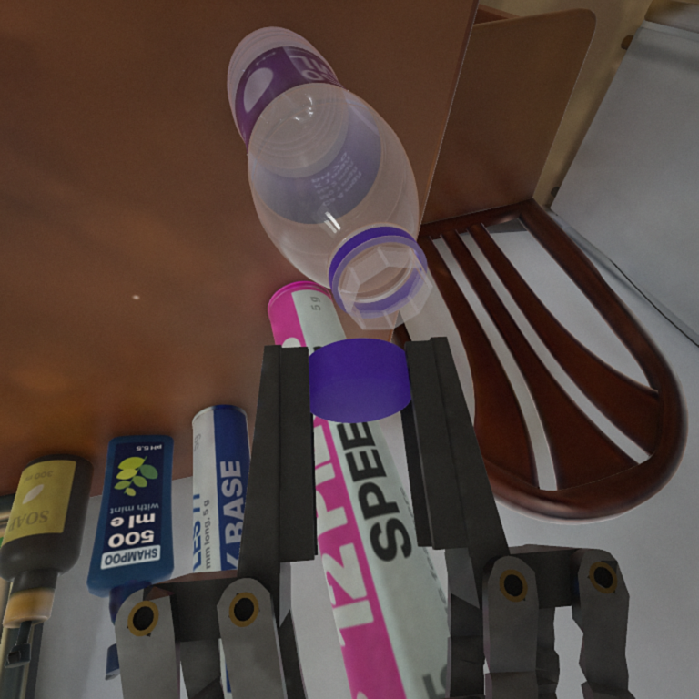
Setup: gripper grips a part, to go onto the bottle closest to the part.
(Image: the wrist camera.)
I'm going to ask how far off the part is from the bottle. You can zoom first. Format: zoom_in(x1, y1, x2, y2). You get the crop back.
zoom_in(200, 150, 490, 440)
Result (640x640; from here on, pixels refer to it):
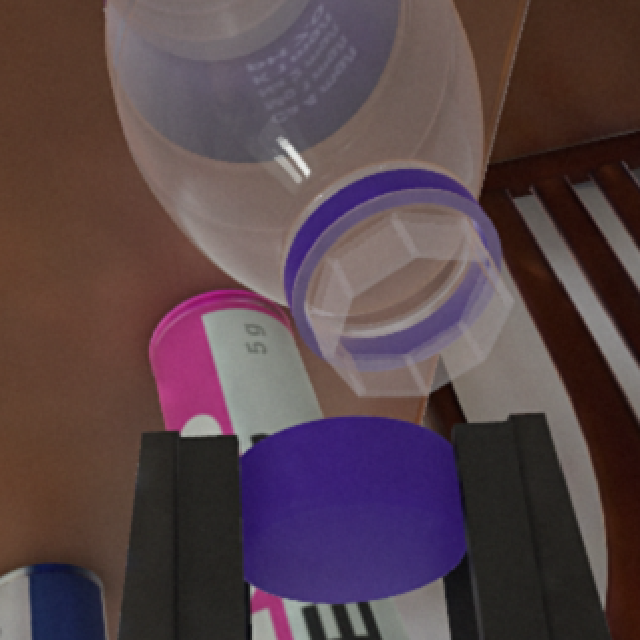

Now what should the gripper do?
Swing the part's back end 14 degrees to the right and 4 degrees nearer to the camera, pivoting on its leading end. Shift the part 18.1 mm to the right and 10.9 mm nearer to the camera. Then slide it straight on.
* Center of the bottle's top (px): (420,329)
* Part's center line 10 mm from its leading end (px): (350,546)
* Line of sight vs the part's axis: 59 degrees
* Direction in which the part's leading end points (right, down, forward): [-0.07, -0.83, 0.55]
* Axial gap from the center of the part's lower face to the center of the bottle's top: 10.3 mm
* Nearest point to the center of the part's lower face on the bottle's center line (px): (447,380)
